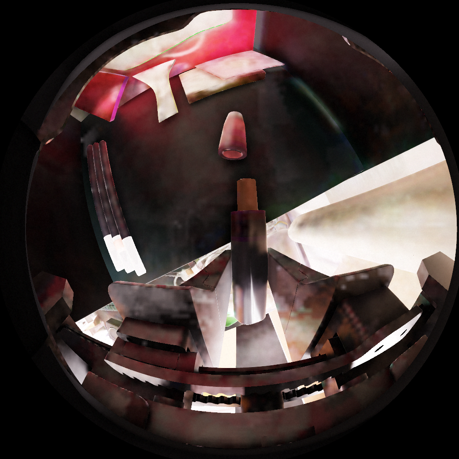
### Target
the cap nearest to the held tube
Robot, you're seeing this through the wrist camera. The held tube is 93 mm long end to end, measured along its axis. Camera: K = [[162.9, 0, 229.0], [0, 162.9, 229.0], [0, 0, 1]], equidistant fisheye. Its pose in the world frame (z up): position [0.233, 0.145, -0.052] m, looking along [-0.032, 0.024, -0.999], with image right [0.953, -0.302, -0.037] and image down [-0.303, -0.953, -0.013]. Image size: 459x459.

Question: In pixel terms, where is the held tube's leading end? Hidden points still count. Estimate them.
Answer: x=246, y=180

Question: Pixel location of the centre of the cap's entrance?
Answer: x=232, y=154

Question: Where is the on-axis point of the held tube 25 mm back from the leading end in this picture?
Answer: x=248, y=220

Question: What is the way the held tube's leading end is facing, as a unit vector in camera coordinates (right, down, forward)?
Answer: [-0.05, -1.00, -0.07]

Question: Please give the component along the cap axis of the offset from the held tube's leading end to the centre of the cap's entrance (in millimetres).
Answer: 18.0

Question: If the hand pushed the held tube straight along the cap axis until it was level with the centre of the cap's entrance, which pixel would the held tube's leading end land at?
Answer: x=247, y=154

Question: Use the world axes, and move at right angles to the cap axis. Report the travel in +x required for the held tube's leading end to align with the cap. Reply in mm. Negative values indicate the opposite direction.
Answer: -9.2

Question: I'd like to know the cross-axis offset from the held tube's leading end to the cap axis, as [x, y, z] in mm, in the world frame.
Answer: [-9.2, 3.7, -1.3]

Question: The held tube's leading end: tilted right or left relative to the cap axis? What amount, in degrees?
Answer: 6.7° left

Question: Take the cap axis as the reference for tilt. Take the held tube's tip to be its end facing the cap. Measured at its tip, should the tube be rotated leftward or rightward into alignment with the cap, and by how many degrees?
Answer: Rightward, 6.7°

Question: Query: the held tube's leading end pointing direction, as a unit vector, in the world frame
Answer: [0.26, 0.96, 0.09]

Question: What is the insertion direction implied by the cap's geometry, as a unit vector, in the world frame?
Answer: [0.37, 0.93, 0.00]

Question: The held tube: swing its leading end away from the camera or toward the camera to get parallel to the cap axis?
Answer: away

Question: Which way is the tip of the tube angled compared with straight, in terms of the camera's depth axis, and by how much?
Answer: Toward the camera, 5.0°
